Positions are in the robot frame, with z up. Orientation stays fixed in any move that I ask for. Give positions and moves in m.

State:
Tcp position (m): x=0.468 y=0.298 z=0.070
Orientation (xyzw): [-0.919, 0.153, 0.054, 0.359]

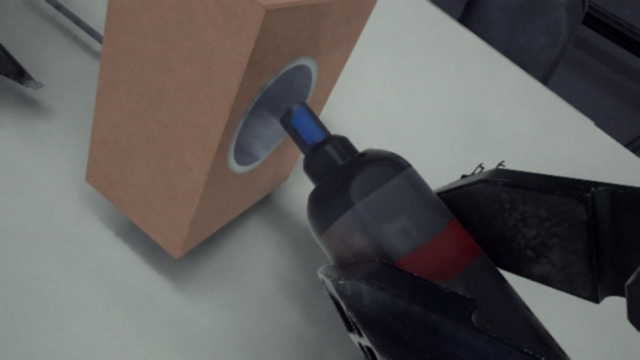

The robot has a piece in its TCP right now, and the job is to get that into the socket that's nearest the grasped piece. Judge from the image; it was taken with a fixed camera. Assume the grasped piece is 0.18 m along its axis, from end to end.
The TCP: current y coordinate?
0.298 m
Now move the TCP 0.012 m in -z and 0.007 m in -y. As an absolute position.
x=0.468 y=0.291 z=0.058
